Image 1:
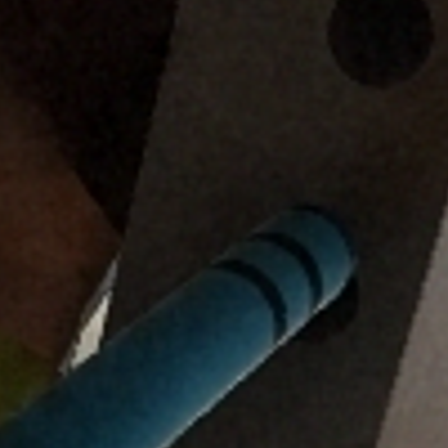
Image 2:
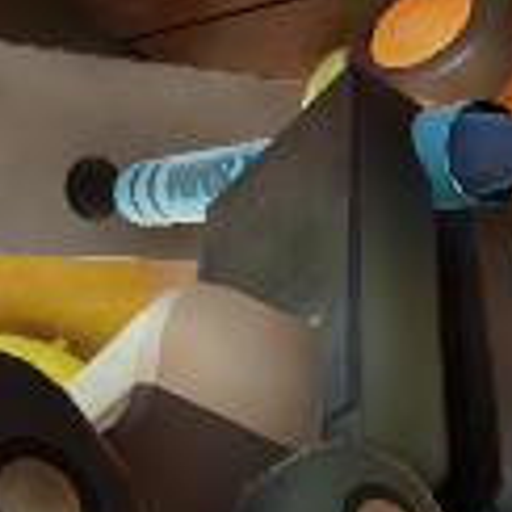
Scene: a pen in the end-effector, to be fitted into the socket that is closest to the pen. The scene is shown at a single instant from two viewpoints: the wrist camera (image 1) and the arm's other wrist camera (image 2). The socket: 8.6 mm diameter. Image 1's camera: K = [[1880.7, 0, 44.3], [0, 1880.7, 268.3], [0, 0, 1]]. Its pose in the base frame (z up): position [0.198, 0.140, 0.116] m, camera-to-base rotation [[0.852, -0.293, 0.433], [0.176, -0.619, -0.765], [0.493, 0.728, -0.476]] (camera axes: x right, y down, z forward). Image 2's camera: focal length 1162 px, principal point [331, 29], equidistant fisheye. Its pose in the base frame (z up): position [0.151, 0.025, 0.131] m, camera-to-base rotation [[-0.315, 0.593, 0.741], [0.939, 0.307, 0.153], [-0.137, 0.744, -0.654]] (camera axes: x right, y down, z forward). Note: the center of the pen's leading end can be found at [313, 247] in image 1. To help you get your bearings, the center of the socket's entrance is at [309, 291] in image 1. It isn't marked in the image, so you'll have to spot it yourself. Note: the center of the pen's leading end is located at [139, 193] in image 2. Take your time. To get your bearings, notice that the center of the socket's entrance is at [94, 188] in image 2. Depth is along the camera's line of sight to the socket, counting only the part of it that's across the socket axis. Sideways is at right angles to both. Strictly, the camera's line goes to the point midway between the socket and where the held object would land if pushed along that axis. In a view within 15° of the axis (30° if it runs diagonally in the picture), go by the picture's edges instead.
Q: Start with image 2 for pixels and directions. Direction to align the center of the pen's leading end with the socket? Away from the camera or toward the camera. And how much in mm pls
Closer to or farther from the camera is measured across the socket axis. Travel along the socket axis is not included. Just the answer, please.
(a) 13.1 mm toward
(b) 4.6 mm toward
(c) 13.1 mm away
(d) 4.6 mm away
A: b
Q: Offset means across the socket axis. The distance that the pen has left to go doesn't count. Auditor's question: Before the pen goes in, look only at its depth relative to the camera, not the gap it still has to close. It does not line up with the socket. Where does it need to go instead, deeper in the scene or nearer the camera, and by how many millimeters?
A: Nearer the camera, 4.6 mm
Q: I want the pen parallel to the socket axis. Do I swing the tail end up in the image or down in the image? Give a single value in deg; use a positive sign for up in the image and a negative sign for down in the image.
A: -1
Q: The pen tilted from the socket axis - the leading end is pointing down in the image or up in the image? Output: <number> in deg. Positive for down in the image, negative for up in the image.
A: 1
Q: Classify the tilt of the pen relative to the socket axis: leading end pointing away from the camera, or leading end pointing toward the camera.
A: Away
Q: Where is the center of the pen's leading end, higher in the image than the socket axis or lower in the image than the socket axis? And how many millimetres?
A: Lower, 1.1 mm
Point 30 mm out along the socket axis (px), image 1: [142, 372]
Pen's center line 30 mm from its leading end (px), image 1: [128, 400]
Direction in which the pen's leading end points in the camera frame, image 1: [0.52, -0.35, 0.78]
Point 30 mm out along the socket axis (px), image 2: [229, 177]
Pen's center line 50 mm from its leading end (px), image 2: [332, 171]
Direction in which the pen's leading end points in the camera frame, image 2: [-0.50, 0.17, 0.85]
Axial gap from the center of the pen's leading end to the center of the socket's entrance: 3.5 mm
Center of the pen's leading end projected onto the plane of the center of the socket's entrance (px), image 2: [125, 194]
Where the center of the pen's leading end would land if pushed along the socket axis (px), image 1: [330, 240]
